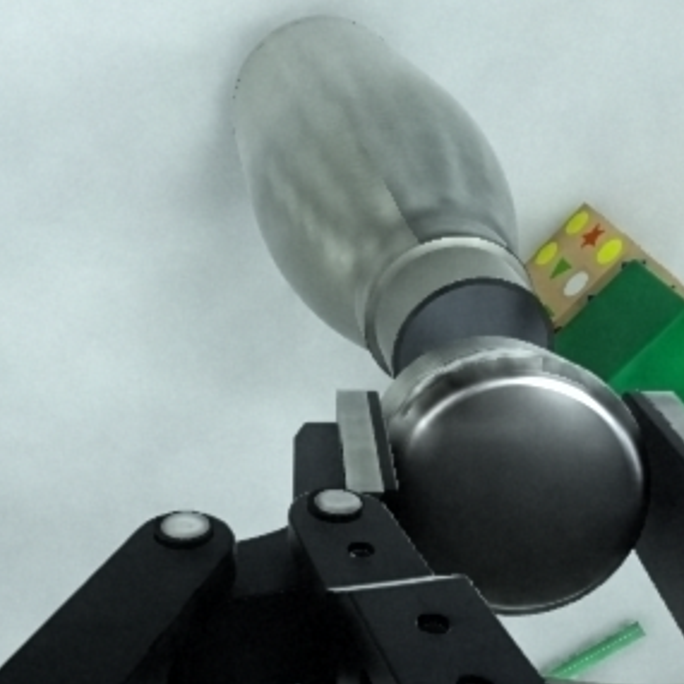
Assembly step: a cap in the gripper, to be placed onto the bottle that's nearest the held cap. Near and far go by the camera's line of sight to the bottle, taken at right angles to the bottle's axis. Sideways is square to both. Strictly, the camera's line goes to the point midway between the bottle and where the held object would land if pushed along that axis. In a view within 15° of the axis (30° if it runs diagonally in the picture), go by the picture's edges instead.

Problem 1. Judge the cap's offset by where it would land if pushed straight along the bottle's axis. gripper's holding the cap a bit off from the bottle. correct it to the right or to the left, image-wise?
to the right
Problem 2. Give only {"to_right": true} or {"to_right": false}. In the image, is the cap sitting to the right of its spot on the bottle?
{"to_right": false}
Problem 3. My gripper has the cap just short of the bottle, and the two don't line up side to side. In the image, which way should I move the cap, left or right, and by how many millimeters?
Right, 7.3 mm
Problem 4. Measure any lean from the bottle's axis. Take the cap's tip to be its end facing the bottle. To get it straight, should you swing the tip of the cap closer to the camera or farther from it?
closer
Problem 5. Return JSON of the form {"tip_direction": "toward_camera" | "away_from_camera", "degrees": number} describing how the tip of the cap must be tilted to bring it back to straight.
{"tip_direction": "toward_camera", "degrees": 19}
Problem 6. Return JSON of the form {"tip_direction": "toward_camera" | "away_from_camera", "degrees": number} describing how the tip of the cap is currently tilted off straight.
{"tip_direction": "away_from_camera", "degrees": 19}
